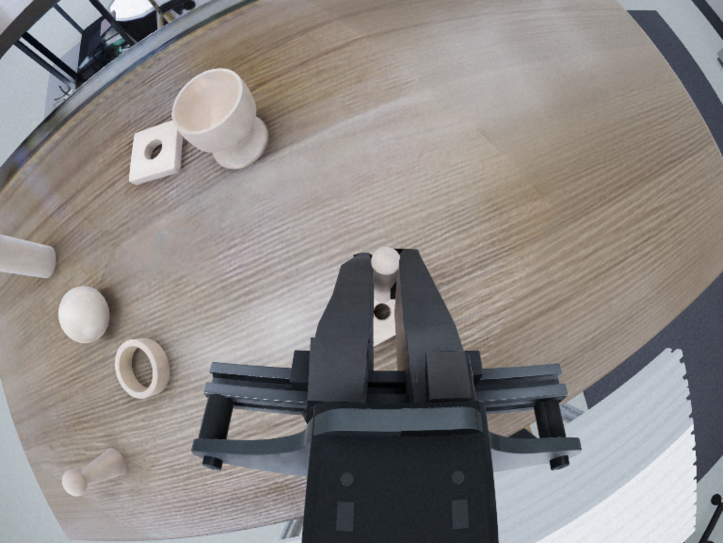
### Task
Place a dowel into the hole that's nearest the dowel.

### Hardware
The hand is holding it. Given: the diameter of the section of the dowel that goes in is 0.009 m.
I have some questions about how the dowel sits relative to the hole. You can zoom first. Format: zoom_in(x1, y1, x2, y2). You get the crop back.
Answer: zoom_in(340, 250, 440, 350)
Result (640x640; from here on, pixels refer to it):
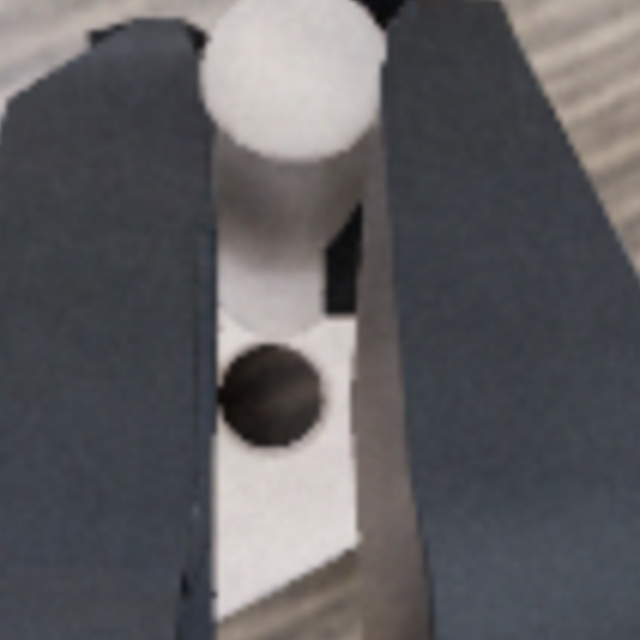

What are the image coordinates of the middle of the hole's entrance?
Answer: (272,397)

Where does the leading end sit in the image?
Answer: (277,275)

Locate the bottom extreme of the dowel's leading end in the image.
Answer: (278,340)

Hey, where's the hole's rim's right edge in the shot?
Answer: (331,397)

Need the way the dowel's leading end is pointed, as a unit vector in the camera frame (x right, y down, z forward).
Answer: [0.05, 0.27, 0.96]

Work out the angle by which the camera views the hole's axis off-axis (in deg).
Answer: 1°

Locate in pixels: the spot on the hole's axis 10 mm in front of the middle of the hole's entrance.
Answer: (273,398)

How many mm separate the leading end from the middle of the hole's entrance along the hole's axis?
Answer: Hard to tell from nearly end-on: about 23 to 43 mm. A side view would help.

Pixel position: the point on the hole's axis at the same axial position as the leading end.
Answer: (276,402)

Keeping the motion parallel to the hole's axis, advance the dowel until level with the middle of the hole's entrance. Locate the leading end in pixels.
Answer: (273,295)

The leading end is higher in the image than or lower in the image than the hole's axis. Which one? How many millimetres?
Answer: higher, 8.6 mm

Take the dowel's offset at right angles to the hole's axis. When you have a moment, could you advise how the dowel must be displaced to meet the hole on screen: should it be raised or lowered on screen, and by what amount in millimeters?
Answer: Lowered, 8.6 mm

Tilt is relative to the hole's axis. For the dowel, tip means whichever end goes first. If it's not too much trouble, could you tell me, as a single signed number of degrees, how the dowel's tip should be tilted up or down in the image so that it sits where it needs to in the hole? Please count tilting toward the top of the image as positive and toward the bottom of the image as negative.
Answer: +9°

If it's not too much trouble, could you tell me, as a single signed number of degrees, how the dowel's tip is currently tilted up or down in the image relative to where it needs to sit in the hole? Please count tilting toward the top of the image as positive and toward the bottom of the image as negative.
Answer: -9°

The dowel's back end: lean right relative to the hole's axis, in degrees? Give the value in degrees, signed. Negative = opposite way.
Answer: 0
